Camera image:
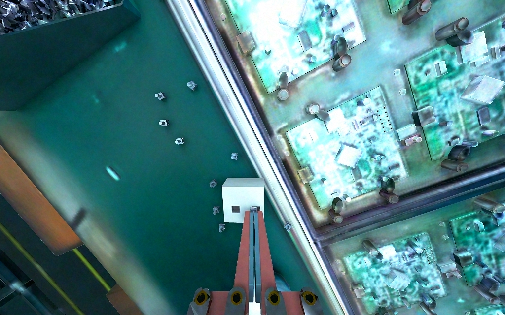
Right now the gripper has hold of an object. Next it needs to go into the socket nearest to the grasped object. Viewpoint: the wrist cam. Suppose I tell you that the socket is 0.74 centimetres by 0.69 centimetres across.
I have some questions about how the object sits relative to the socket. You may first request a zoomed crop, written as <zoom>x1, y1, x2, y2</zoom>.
<zoom>210, 160, 310, 260</zoom>
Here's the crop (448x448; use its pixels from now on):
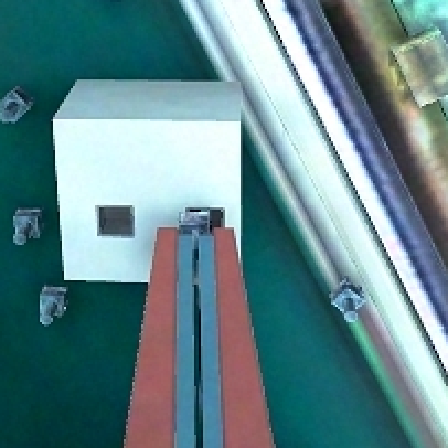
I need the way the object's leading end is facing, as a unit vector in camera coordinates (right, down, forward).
[0.02, -0.42, 0.91]
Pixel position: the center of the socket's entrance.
(205, 223)
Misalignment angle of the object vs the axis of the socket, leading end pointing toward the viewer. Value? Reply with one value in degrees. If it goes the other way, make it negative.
11
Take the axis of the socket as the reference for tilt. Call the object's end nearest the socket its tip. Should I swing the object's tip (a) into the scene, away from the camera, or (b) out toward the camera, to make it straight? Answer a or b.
a
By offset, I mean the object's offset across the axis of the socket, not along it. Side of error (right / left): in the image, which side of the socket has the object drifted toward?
Left
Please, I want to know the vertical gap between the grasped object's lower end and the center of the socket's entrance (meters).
0.0019 m
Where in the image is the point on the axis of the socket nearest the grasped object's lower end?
(204, 228)
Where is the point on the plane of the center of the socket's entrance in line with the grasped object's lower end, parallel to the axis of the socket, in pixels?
(196, 212)
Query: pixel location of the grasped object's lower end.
(196, 217)
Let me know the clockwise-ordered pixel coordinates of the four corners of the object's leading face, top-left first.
(180, 209), (209, 207), (212, 225), (183, 227)
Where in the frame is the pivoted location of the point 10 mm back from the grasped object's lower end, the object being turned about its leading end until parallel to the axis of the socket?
(193, 244)
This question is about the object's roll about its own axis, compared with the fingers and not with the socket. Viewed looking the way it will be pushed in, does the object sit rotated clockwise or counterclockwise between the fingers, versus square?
counterclockwise
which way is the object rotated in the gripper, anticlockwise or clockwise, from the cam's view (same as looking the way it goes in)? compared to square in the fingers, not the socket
anticlockwise
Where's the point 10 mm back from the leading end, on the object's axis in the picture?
(195, 252)
